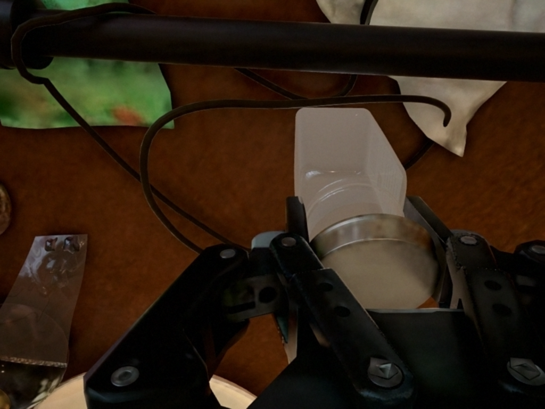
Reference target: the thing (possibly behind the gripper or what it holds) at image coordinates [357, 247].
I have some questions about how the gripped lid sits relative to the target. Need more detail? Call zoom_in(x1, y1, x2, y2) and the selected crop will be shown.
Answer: zoom_in(270, 130, 500, 360)
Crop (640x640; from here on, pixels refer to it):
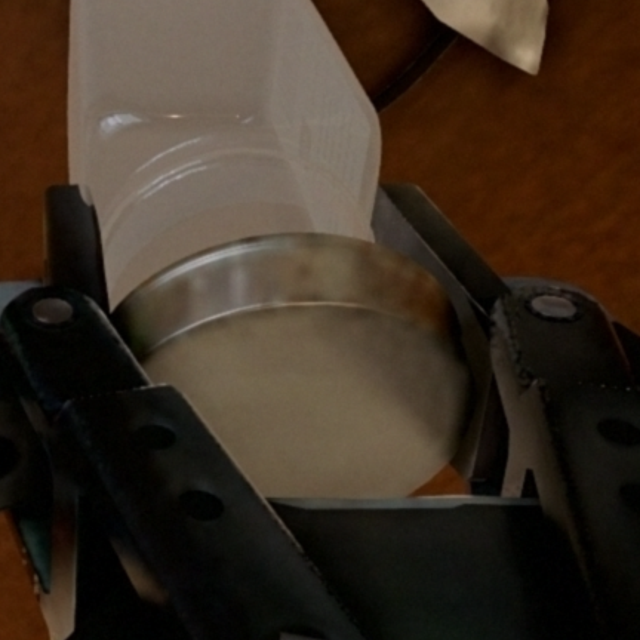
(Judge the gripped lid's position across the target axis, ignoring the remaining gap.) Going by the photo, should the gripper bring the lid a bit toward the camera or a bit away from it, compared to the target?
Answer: A bit toward the camera, 1.7 mm.
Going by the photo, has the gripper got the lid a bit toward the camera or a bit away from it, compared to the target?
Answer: A bit away from the camera, 1.7 mm.
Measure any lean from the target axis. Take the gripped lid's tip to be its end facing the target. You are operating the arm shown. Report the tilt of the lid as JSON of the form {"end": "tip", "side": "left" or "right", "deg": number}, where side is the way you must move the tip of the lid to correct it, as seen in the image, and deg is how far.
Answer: {"end": "tip", "side": "left", "deg": 4}
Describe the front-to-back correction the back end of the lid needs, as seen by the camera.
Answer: Leaning toward the camera
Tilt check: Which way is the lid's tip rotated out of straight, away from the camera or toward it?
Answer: The tip is rotated 11° toward the camera.
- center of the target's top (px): (244, 326)
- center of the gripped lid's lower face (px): (270, 362)
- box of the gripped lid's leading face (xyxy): [88, 228, 458, 471]
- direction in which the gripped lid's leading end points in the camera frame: [0.01, -0.66, 0.75]
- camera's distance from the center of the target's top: 14.9 cm
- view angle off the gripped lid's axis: 50 deg
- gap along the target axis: 6.2 mm
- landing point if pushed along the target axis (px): (261, 333)
